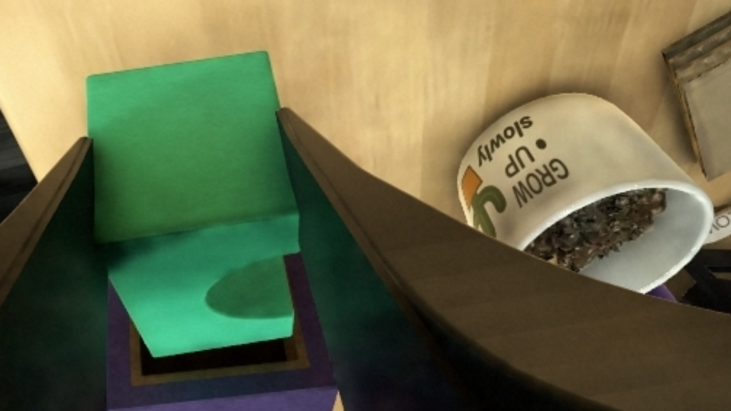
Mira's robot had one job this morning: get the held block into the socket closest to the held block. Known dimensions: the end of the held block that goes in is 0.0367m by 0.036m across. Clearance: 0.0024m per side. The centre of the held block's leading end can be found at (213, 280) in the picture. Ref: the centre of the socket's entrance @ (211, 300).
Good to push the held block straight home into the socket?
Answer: No. Tilt the held block's tail end 4.6 degrees right and 16.1 degrees farther from the camera, pivoting on its leading end. Then guide it straight in.
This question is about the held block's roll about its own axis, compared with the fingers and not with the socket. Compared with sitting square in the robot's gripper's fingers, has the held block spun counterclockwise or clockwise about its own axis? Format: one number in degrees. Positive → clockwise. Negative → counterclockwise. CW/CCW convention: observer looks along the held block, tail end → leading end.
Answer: -0.4
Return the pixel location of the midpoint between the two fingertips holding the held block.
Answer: (181, 136)
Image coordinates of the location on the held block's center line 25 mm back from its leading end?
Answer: (207, 244)
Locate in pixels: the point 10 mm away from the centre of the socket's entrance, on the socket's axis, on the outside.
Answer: (212, 279)
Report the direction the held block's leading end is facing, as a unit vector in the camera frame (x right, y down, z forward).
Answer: [0.06, 0.56, 0.82]
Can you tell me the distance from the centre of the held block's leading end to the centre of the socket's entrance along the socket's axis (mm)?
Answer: 9.5
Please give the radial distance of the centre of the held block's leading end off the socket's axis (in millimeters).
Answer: 0.4
